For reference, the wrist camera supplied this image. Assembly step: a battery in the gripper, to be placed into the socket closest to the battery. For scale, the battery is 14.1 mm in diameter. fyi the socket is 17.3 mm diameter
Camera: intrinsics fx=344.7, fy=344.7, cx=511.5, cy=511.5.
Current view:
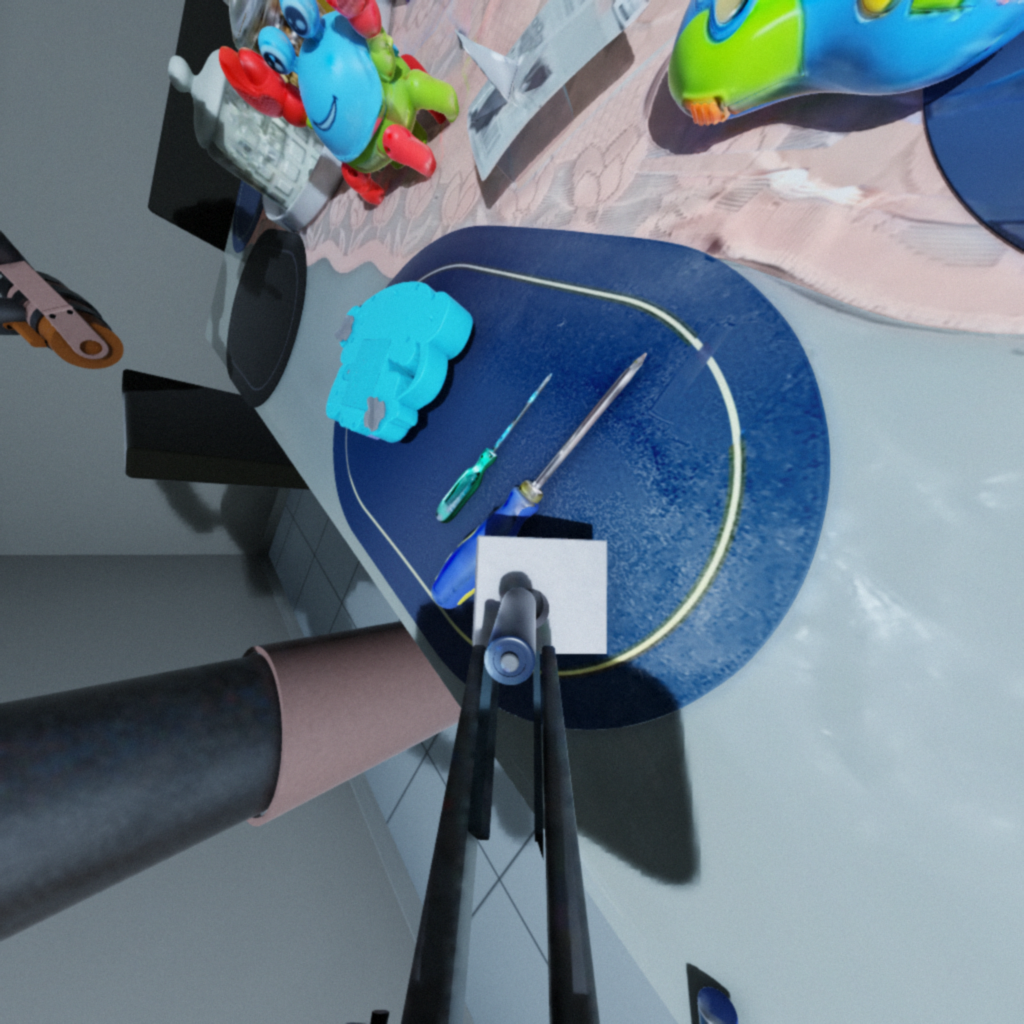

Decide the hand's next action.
Swing the battery's back end 11.3 degrees to the right and 9.0 degrees toward the top of the picture, pivoting on its leading end. Shift the battery 6 mm to the right and 3 mm toward the bottom of the picture. Then push it straight in.
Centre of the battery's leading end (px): (518, 603)
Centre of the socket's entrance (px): (529, 609)
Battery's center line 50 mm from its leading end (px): (509, 662)
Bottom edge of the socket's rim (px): (529, 629)
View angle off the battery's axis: 18.1 degrees
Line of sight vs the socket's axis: 13.8 degrees

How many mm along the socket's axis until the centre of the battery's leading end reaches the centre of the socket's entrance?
Hard to tell from nearly end-on: roughly 0 to 13 mm. A look from the side would help.
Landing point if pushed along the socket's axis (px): (516, 601)
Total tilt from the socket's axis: 14.5 degrees
